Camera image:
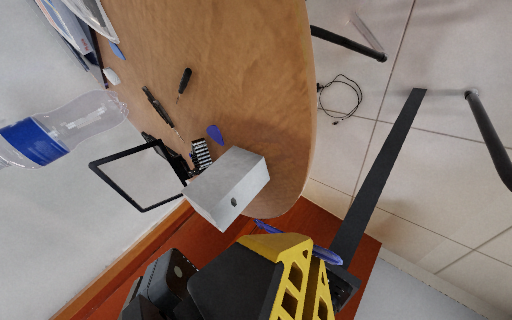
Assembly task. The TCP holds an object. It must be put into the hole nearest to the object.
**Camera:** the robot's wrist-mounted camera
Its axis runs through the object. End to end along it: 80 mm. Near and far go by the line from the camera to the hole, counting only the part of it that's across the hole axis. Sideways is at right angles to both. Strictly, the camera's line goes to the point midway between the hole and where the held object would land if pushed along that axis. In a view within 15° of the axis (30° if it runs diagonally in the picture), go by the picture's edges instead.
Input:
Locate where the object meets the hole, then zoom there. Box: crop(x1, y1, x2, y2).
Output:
crop(200, 180, 300, 280)
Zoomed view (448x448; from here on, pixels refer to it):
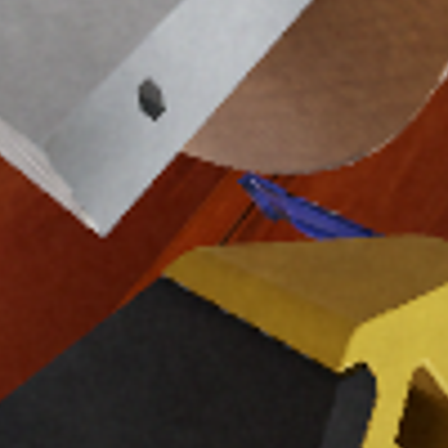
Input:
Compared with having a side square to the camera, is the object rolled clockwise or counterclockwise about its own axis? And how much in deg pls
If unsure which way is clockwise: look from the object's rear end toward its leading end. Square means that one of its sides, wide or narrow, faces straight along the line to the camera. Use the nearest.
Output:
Hard to tell from this view: probably between 29 degrees clockwise and 5 degrees counterclockwise. A closer look or another angle would help.
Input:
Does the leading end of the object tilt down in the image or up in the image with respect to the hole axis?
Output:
down
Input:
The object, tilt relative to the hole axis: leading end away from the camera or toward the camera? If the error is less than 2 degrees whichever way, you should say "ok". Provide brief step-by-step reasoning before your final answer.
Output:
If it were straight, the object would be seen about 62° from end-on
It's seen about 35° from end-on
Its rear end leans 62 - 35 = 27° toward the camera, so its leading end points away from the camera
So: away
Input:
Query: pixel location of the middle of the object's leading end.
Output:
(258, 195)
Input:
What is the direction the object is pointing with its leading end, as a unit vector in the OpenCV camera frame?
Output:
[-0.52, 0.03, 0.85]
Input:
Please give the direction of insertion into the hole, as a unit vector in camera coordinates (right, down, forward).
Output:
[-0.75, -0.30, 0.59]
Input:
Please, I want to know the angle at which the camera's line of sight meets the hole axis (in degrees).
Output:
53 degrees
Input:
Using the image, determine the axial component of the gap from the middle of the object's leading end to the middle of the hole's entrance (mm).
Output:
33.9 mm
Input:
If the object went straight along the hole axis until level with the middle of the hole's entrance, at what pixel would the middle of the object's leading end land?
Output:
(141, 118)
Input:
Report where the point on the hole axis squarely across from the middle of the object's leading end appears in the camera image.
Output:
(269, 174)
